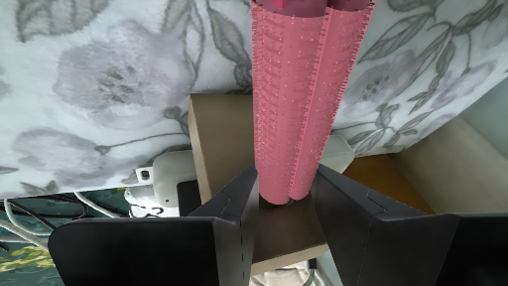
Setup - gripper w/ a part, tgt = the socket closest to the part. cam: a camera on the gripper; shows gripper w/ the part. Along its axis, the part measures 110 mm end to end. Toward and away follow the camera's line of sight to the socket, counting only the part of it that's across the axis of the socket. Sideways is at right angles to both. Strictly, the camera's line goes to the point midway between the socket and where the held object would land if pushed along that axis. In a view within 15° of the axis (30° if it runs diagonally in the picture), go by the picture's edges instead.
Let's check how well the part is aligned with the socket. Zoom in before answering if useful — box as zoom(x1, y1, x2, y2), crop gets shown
zoom(170, 0, 450, 280)
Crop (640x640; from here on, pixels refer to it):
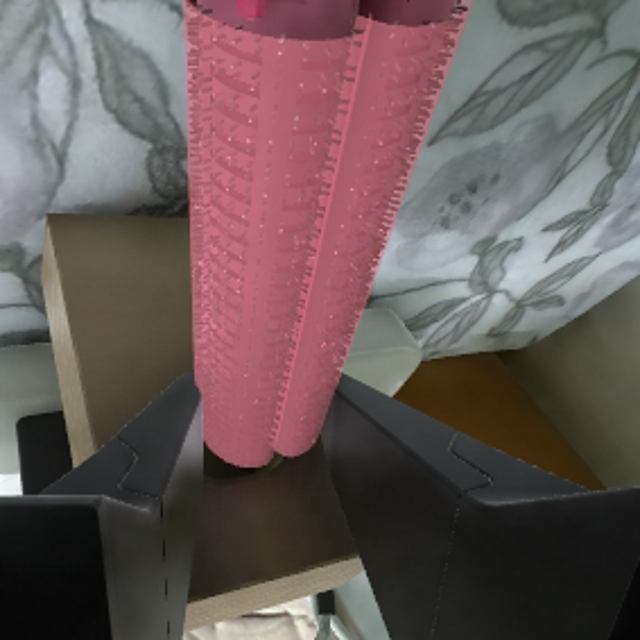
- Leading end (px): (257, 413)
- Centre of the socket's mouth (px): (226, 423)
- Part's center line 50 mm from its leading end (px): (284, 241)
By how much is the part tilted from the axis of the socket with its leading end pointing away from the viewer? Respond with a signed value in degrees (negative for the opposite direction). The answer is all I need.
12
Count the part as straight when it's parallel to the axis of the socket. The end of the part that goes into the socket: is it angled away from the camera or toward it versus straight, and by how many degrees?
Away from the camera, 12°
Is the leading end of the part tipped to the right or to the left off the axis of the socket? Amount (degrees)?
Right, 12°
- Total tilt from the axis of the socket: 17°
